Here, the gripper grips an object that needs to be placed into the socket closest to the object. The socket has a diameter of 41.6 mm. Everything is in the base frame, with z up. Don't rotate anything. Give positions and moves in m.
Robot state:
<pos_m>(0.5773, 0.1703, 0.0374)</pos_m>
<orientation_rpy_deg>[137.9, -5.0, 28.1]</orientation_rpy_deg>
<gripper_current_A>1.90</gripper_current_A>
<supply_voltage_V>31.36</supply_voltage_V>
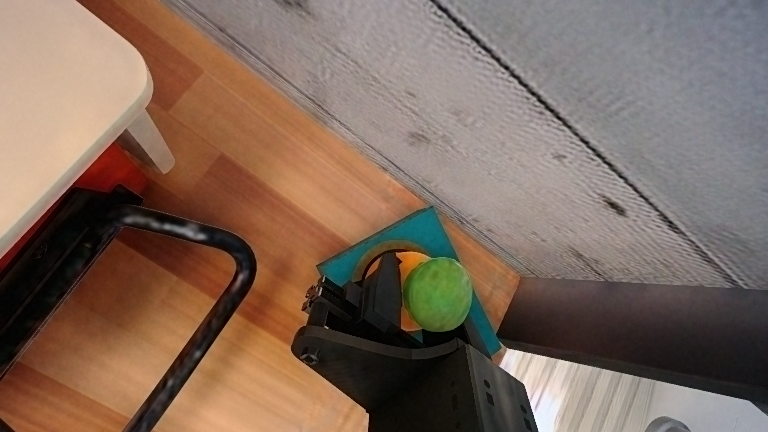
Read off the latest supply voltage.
31.36 V
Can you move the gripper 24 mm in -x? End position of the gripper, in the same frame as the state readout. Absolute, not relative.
(0.5533, 0.1703, 0.0374)
